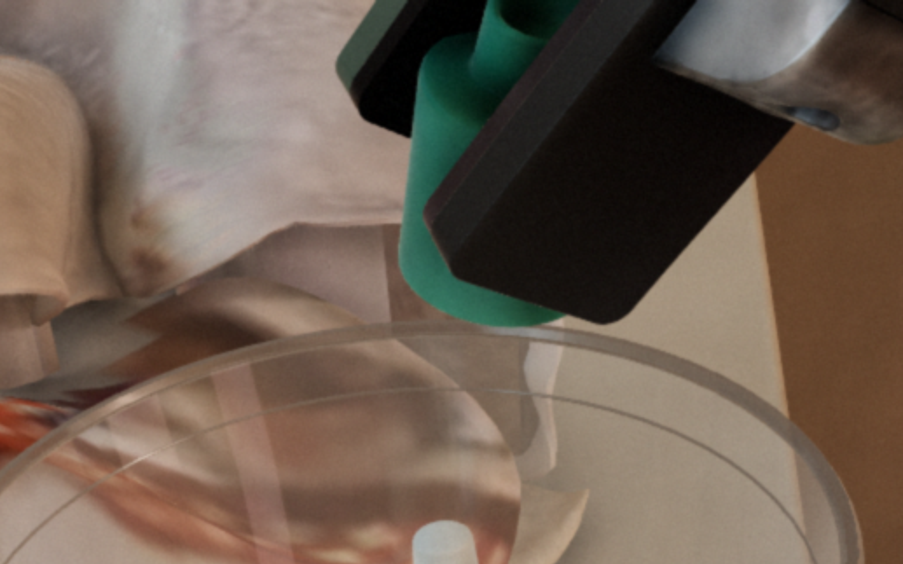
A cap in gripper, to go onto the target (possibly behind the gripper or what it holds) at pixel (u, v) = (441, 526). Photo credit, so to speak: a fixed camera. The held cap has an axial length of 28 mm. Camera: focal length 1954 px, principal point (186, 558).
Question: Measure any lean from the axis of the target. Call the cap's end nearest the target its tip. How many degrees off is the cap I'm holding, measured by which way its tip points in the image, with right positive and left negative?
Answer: -12°
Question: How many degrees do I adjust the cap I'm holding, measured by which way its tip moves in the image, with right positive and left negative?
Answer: 12°
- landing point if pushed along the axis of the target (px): (513, 493)
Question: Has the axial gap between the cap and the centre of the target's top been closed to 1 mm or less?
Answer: no
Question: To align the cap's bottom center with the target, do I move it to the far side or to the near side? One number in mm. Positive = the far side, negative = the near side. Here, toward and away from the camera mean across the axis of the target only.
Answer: -4.7
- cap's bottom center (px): (495, 271)
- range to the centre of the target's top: 19.6 cm
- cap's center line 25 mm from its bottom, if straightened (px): (475, 13)
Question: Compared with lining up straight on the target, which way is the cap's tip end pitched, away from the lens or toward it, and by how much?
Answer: Away from the lens, 12°
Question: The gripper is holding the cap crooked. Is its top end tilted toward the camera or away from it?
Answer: toward
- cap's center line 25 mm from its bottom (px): (542, 38)
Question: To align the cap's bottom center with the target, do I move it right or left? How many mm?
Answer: left, 7.4 mm
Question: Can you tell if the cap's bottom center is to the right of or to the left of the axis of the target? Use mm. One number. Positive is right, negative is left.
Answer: 7.4
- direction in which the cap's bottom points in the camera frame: [-0.05, 0.68, 0.73]
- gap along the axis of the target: 25.0 mm
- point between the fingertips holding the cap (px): (471, 197)
